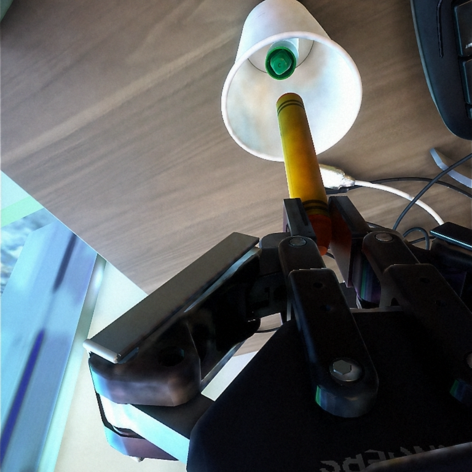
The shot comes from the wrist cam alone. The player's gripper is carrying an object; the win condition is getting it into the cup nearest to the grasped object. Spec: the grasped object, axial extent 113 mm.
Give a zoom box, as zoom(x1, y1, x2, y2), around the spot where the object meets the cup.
zoom(150, 0, 390, 240)
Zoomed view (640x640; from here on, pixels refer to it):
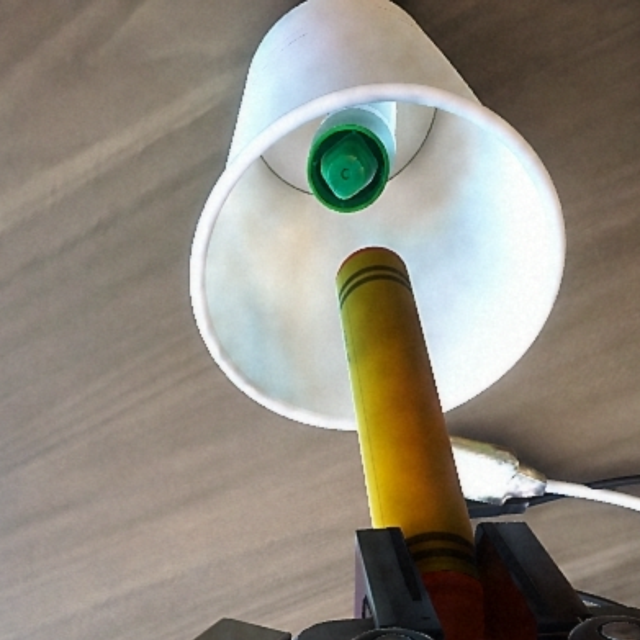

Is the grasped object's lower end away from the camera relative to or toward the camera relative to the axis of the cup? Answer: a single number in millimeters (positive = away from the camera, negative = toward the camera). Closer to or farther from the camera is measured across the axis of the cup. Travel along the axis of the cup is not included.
-11.7

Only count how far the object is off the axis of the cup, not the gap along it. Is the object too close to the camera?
Yes.

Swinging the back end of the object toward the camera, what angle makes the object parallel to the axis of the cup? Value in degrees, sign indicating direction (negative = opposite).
-0.9
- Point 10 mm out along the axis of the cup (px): (379, 303)

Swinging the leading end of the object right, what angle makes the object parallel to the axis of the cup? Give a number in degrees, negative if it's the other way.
+0.2
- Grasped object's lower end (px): (371, 278)
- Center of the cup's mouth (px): (374, 281)
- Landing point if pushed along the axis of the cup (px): (363, 237)
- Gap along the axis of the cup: 18.0 mm
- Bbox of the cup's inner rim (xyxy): [204, 105, 548, 420]

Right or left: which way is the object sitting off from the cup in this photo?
left

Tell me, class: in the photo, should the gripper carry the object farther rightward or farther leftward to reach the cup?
It should carry it farther rightward.
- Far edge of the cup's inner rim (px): (401, 416)
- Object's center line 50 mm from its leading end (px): (398, 414)
